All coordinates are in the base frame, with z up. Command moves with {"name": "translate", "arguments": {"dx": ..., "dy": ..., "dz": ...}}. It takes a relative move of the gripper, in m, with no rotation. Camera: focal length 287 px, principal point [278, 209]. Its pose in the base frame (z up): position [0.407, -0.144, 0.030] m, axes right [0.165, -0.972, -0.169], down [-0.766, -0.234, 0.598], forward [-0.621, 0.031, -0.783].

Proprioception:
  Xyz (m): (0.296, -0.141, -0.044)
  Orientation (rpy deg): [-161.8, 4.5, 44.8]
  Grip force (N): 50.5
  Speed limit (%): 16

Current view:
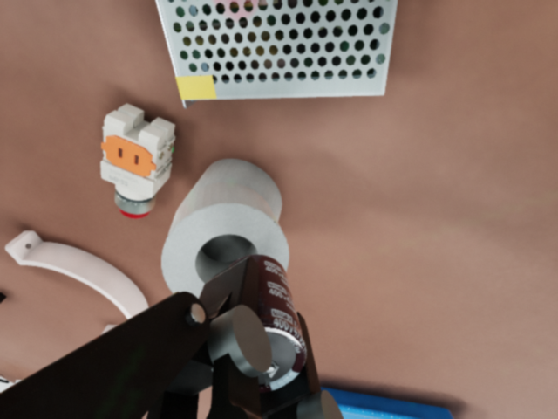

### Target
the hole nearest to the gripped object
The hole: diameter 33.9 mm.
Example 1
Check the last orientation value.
[-161.8, 4.5, 44.8]

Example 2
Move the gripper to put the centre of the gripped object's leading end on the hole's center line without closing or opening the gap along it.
{"name": "translate", "arguments": {"dx": 0.001, "dy": 0.012, "dz": 0.004}}

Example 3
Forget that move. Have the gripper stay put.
{"name": "translate", "arguments": {"dx": 0.000, "dy": 0.000, "dz": 0.000}}
